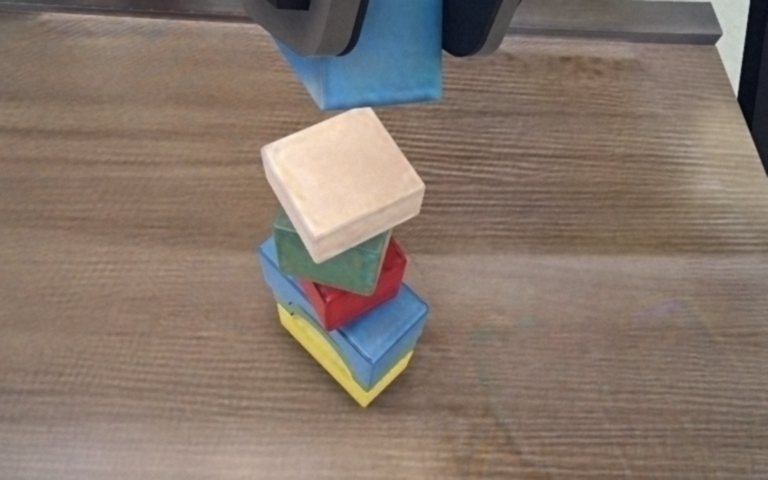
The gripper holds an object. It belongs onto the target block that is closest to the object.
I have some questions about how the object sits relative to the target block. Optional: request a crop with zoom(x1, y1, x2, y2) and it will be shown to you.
zoom(170, 0, 540, 370)
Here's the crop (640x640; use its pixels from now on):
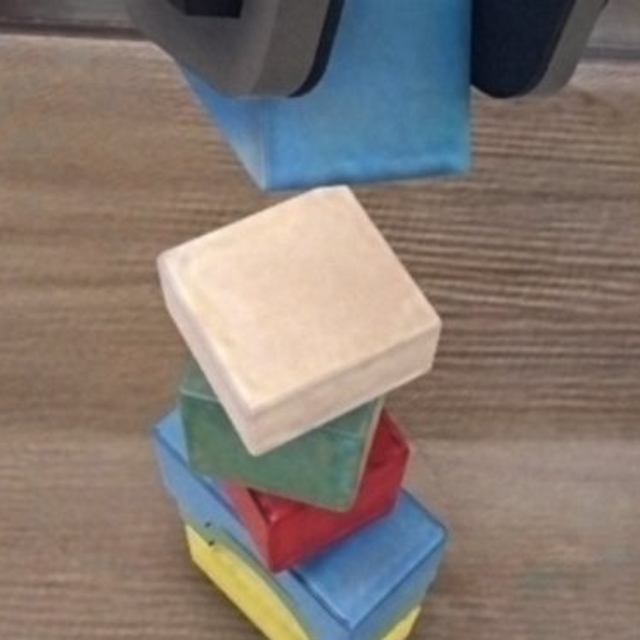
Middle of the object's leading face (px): [303, 86]
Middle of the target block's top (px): [299, 285]
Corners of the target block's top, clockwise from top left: [152, 251], [342, 174], [447, 319], [249, 414]
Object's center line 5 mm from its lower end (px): [324, 48]
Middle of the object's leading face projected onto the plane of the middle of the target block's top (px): [299, 283]

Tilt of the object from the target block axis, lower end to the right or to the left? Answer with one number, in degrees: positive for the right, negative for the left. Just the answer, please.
-25

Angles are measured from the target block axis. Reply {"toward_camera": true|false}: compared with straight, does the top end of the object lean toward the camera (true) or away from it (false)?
{"toward_camera": false}

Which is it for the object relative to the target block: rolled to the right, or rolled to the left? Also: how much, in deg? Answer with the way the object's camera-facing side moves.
2° right

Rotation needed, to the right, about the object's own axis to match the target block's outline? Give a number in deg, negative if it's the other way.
-2

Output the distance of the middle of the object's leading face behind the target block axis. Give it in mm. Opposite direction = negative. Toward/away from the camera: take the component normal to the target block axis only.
+0.3
